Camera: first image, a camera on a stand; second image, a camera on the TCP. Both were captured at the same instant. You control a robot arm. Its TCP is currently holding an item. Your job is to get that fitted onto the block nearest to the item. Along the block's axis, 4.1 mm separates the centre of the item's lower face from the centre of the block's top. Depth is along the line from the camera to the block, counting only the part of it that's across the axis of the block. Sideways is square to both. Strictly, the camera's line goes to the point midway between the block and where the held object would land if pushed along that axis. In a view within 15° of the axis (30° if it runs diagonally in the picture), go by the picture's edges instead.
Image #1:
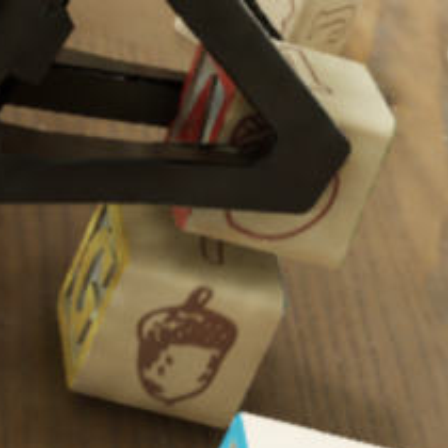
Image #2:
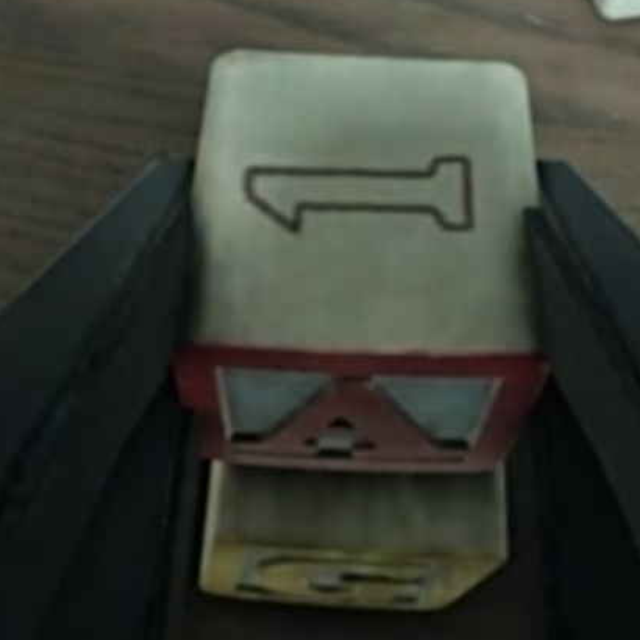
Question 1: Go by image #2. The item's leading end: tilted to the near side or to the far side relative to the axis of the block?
Far side
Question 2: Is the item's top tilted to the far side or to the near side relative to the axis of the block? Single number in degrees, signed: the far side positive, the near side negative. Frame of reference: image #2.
-4
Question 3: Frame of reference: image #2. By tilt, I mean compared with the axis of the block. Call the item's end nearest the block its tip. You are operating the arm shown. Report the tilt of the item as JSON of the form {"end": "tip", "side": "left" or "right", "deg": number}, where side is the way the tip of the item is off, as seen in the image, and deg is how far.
{"end": "tip", "side": "right", "deg": 7}
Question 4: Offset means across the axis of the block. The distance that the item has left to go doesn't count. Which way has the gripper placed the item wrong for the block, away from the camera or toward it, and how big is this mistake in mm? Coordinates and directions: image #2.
Away from the camera, 6 mm.
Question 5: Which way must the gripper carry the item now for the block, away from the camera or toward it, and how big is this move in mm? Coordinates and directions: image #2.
Toward the camera, 6 mm.
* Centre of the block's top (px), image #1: (199, 235)
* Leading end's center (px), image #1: (245, 219)
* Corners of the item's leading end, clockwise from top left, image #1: (154, 165), (307, 205), (338, 274), (178, 233)
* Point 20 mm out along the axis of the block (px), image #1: (241, 143)
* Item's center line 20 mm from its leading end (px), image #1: (283, 120)
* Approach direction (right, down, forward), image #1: [-0.40, 0.78, 0.48]
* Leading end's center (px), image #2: (352, 340)
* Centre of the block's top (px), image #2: (370, 419)
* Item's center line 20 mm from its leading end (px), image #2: (361, 249)
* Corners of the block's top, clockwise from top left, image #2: (246, 282), (497, 307), (509, 559), (219, 541)
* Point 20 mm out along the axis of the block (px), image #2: (412, 343)
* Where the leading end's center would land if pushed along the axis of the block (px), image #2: (345, 355)
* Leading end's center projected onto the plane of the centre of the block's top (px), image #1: (236, 237)
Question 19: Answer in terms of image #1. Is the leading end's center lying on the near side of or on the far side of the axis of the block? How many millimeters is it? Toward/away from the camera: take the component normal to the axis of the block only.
5 mm to the far side
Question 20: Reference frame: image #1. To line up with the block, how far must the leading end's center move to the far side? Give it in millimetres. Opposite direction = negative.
-5
